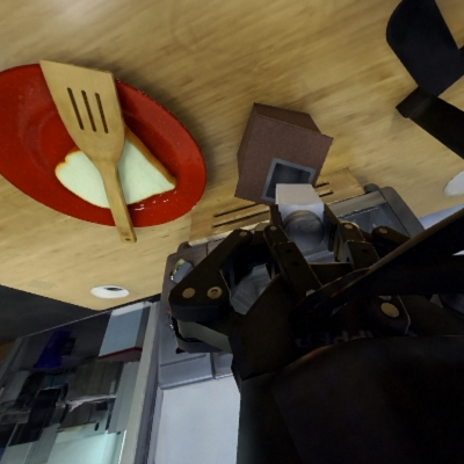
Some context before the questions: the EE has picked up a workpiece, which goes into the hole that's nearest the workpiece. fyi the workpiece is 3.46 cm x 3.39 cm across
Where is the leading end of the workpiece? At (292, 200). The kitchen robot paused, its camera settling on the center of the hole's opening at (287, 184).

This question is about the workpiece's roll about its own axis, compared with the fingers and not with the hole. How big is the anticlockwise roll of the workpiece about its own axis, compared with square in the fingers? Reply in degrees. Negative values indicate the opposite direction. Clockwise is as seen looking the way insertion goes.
0
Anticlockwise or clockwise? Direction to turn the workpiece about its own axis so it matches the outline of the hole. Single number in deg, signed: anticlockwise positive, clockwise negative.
-16
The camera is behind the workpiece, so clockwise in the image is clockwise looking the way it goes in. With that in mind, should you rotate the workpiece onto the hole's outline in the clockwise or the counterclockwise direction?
Rotate it in the clockwise direction.
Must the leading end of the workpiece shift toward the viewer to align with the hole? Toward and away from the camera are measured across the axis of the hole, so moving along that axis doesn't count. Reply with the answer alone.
Yes
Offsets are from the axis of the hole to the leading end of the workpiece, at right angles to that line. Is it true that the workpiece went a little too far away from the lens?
Yes
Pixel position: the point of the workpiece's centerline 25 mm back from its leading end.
(295, 210)
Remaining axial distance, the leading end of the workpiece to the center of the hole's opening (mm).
Can't tell exactly from this far: probably 3 to 26 mm. A closer look would settle it.
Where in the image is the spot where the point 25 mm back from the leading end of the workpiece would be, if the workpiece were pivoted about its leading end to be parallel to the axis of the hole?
(295, 211)
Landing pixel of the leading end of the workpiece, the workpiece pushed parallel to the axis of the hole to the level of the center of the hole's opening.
(290, 193)
